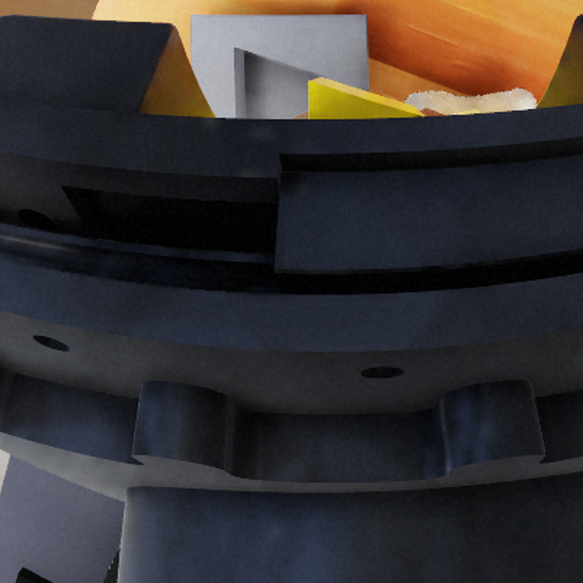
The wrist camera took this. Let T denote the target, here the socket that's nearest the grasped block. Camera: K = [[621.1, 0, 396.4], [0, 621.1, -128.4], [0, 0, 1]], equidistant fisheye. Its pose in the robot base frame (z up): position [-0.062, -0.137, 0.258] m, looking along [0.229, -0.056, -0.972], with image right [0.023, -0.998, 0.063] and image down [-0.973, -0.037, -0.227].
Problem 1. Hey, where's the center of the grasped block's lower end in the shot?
[369, 156]

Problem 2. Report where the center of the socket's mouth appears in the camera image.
[280, 122]

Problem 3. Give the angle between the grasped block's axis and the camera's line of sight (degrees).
9

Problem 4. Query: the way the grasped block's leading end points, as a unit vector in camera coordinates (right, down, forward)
[-0.05, 0.30, 0.95]

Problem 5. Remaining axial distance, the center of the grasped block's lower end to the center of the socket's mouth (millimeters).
Can't tell exactly when looking along the axis: about 17 to 39 mm. A look from the side would help.

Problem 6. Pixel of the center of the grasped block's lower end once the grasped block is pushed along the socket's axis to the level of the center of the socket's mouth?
[367, 137]

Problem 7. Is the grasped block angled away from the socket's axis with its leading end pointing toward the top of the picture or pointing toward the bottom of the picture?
down

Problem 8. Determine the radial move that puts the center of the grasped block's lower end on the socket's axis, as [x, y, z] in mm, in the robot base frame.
[3.9, 29.0, 0.0]

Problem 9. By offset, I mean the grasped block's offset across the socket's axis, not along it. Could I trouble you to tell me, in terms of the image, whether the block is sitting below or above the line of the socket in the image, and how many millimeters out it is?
Below, 4.6 mm

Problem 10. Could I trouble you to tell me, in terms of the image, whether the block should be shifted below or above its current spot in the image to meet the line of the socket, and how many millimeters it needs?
Above, 4.6 mm

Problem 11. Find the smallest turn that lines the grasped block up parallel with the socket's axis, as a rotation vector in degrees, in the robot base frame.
[1, -4, 0]

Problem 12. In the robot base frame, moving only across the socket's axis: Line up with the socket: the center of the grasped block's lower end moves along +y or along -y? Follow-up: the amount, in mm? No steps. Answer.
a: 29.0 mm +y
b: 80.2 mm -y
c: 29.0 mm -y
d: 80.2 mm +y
a
